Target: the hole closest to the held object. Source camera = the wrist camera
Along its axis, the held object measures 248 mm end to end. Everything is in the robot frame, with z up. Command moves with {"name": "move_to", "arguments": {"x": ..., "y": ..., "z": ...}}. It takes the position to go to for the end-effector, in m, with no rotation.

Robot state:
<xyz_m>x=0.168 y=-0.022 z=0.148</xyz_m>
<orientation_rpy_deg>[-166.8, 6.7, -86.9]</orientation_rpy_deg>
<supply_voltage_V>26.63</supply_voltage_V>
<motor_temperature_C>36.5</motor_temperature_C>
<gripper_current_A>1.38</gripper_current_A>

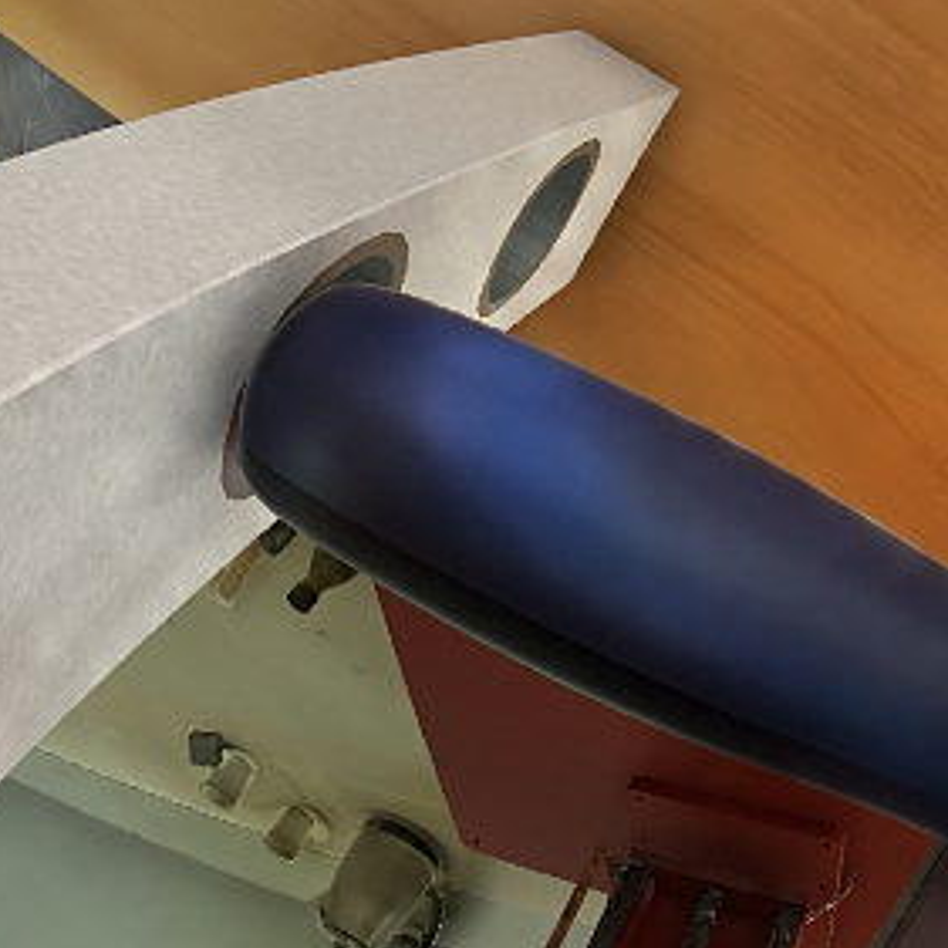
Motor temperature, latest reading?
36.5 C
